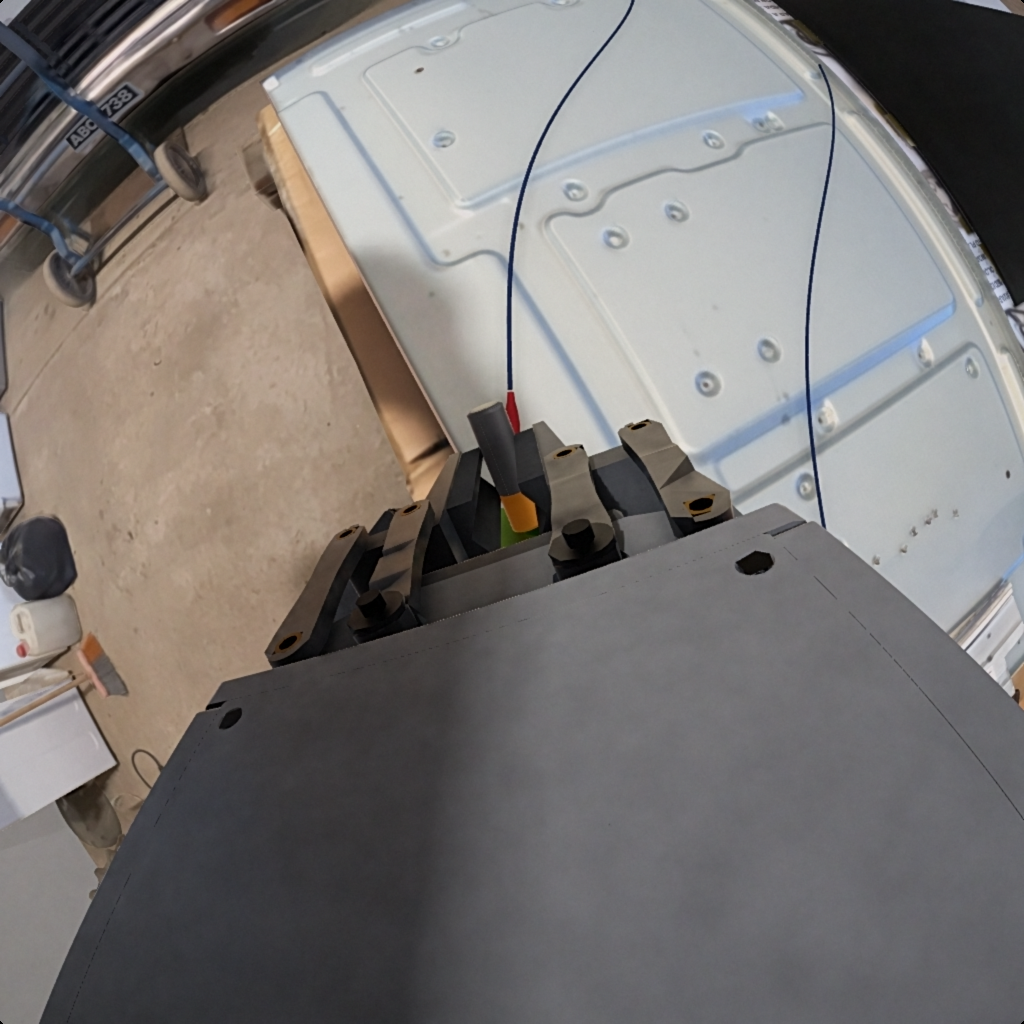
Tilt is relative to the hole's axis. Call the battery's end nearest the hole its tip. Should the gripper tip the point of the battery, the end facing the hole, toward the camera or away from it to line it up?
Away from it
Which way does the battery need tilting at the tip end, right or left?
Left
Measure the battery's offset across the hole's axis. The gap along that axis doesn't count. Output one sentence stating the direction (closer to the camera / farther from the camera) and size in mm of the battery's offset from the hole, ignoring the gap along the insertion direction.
The battery is 2 mm closer to the camera.
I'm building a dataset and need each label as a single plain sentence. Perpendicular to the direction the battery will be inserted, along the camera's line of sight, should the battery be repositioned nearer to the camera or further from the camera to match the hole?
It should be repositioned further from the camera.
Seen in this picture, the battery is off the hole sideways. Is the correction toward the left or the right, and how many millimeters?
Toward the right, 5 mm
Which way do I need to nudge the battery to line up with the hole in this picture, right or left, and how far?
Right, 5 mm
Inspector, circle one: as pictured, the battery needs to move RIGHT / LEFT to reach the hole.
Right
